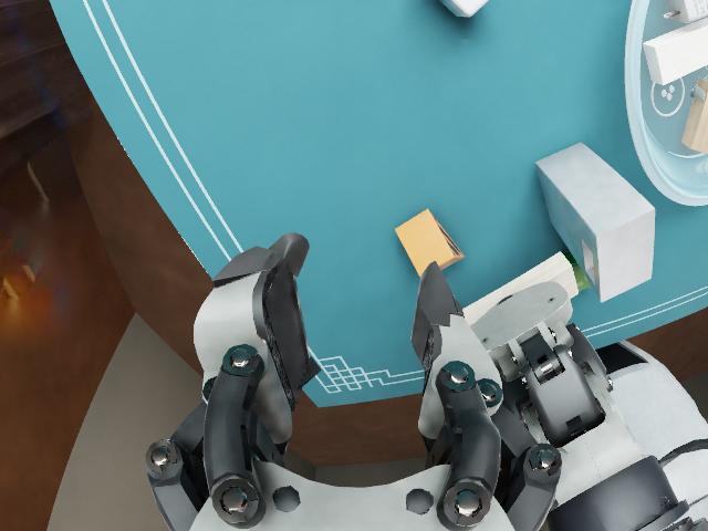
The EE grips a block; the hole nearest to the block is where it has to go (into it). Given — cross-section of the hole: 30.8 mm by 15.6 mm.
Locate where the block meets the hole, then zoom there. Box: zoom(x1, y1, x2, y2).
zoom(500, 190, 620, 310)
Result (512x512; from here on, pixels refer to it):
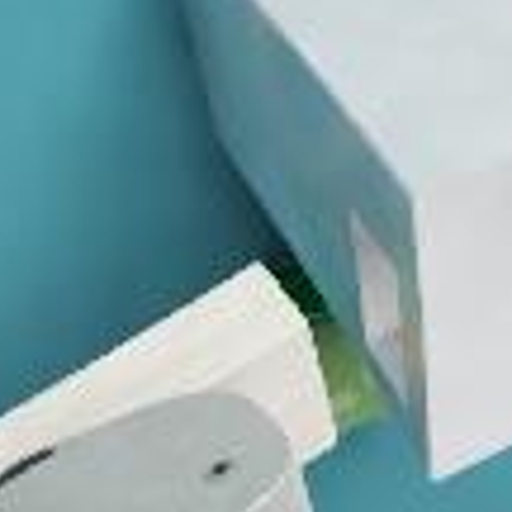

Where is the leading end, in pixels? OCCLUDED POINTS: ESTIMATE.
(301, 353)

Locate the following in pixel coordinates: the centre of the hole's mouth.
(380, 309)

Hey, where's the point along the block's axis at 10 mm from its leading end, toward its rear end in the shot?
(246, 387)

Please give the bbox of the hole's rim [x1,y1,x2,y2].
[348, 203, 407, 410]

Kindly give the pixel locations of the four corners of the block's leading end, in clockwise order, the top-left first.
(258, 259), (308, 321), (339, 443), (294, 381)

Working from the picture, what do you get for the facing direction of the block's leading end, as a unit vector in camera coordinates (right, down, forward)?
[0.81, -0.50, -0.32]

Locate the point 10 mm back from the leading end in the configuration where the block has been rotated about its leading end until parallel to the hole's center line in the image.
(242, 379)

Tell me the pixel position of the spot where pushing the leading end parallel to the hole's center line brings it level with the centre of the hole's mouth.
(384, 315)

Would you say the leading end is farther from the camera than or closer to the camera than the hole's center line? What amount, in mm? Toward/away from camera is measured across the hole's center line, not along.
Can't tell exactly from this view: somewhere between 4.0 mm closer and 9.0 mm farther. A closer look or another angle would help.

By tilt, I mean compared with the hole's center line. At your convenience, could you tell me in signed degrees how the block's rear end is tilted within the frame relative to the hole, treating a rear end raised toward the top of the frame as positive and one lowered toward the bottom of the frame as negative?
-8°

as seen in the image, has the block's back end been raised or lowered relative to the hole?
it's been lowered.

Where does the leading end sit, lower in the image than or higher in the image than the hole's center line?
lower

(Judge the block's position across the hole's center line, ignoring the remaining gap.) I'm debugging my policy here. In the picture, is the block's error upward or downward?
Downward
